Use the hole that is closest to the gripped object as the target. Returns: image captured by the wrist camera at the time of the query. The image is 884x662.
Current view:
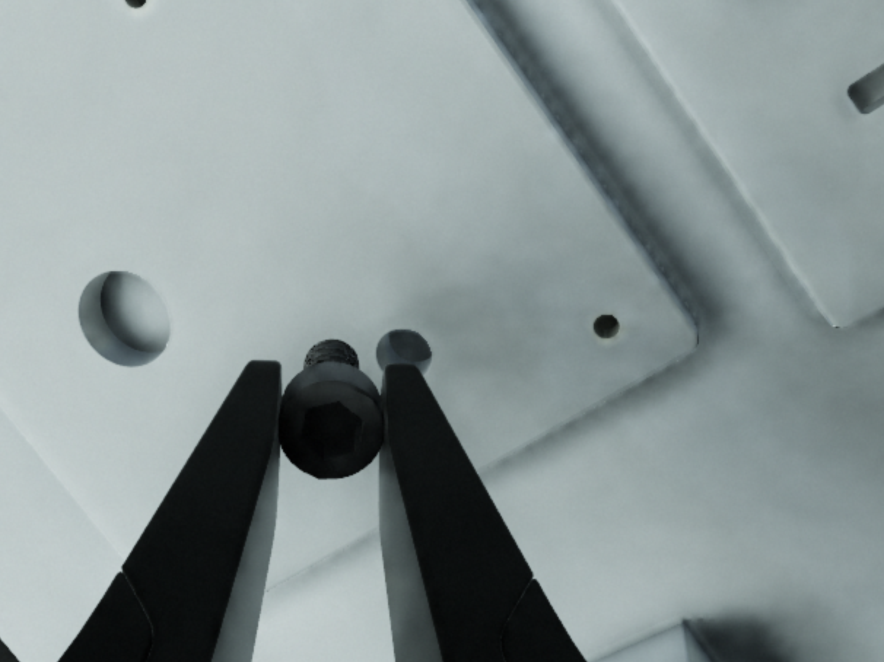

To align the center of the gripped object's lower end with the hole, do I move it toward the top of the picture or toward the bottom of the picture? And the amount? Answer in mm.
2 mm down
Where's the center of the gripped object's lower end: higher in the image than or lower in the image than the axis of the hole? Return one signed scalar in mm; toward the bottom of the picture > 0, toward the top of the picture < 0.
-2
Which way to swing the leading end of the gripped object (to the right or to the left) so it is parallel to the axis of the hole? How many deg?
15° right
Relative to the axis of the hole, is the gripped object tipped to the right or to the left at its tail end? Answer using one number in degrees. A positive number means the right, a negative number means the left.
+15
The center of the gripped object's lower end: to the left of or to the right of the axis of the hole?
Left
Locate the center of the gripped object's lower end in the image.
(331, 364)
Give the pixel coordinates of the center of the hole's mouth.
(403, 355)
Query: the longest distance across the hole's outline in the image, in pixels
55
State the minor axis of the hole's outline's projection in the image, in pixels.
51
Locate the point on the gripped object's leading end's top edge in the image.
(331, 337)
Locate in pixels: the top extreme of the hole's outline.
(404, 329)
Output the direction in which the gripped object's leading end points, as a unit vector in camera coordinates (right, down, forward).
[-0.03, -0.24, 0.97]
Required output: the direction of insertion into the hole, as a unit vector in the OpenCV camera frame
[0.24, -0.30, 0.92]
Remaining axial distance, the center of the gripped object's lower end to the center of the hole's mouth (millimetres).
12 mm
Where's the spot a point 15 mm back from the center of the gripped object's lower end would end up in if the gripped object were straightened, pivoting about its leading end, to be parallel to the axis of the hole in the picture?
(301, 402)
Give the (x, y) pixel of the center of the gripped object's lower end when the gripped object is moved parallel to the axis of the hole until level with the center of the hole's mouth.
(350, 339)
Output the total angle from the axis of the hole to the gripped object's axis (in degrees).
16
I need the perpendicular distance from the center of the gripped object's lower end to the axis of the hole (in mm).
9
